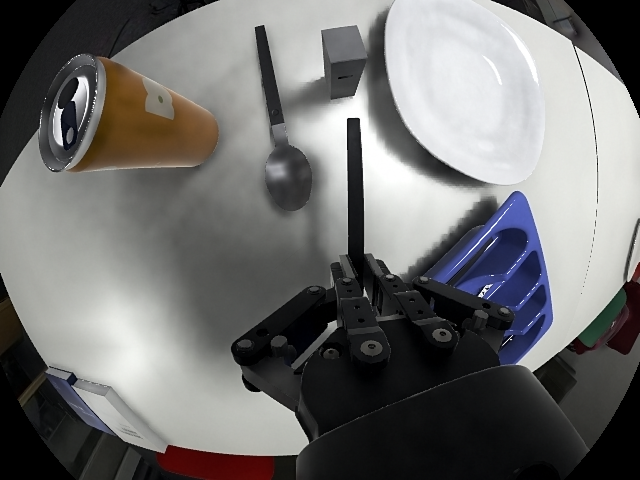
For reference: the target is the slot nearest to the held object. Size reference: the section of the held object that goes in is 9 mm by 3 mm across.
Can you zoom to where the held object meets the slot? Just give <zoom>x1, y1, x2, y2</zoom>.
<zoom>290, 50, 400, 160</zoom>
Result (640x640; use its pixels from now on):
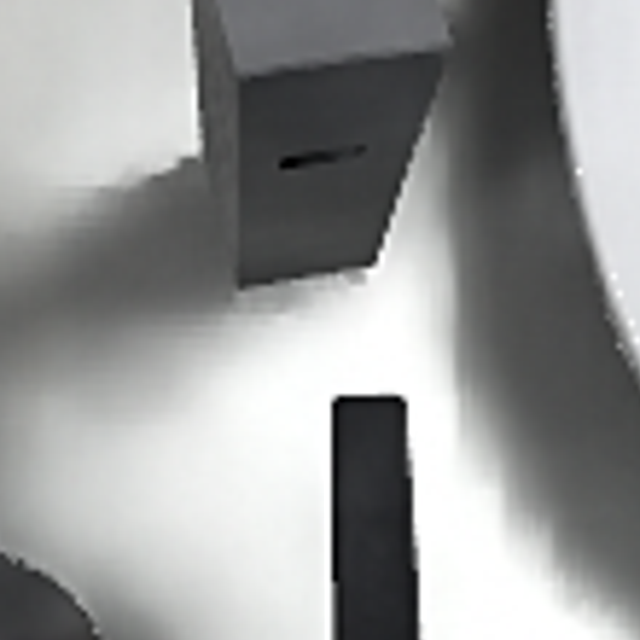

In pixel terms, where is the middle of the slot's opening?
(321, 157)

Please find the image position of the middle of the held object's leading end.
(368, 394)

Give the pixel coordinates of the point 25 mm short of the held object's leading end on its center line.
(376, 608)

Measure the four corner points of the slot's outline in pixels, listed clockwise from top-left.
(280, 157), (365, 144), (362, 157), (279, 170)

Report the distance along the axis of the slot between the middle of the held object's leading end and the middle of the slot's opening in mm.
32.4 mm

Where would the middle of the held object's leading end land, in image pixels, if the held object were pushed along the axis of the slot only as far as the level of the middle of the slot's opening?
(303, 141)

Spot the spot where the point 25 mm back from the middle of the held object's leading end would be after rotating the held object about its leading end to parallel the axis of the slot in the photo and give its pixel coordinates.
(415, 605)

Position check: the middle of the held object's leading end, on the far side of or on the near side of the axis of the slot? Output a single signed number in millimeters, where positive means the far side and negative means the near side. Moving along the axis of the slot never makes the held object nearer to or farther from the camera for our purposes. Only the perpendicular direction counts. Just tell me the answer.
-6.7

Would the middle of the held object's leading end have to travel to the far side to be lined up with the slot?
Yes

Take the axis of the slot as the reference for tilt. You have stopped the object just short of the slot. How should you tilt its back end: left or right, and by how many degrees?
Right, 10°

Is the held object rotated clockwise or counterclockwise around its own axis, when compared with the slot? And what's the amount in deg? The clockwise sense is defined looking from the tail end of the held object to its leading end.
Can't tell exactly from this view: probably between 1° clockwise and 33° counterclockwise. I'd look again from closer, or from another side.
